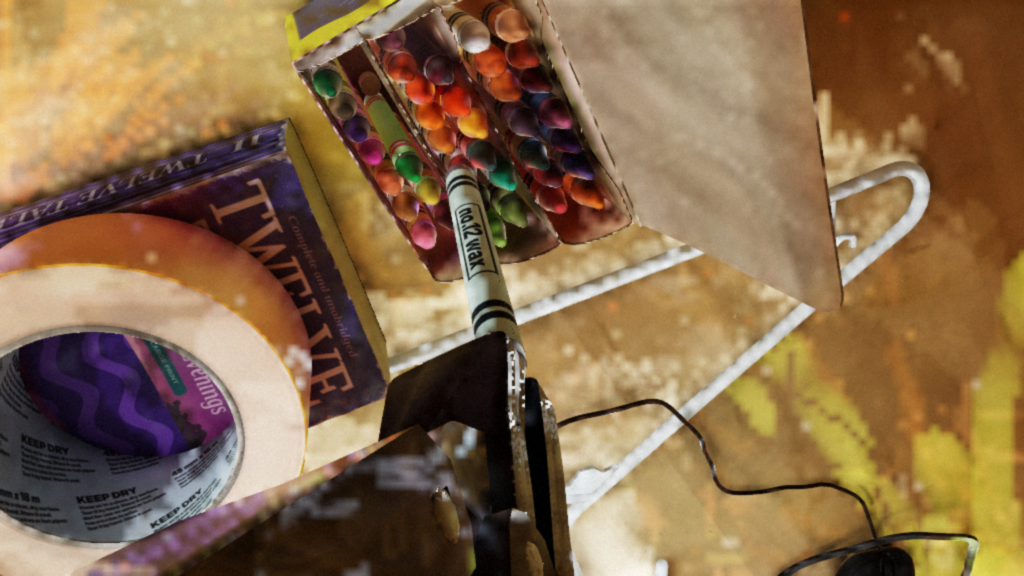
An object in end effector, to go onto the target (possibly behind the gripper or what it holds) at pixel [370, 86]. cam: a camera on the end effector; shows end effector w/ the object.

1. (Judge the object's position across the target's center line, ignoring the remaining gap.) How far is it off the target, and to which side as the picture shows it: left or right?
10.4 mm to the right
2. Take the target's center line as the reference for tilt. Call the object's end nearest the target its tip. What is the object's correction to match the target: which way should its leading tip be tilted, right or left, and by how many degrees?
Left, 8.0 degrees
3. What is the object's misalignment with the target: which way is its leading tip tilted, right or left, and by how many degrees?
Right, 8.0 degrees
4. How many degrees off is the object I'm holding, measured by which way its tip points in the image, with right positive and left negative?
8.0°
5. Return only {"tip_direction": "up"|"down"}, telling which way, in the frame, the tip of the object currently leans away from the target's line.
{"tip_direction": "up"}
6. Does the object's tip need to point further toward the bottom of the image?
Yes
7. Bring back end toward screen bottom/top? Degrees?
Toward screen top, 3.3°
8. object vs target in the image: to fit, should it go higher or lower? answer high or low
high
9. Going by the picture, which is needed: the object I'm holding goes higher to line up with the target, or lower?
higher
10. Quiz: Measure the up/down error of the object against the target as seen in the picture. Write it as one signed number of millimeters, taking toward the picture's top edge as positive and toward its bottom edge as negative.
-2.7 mm
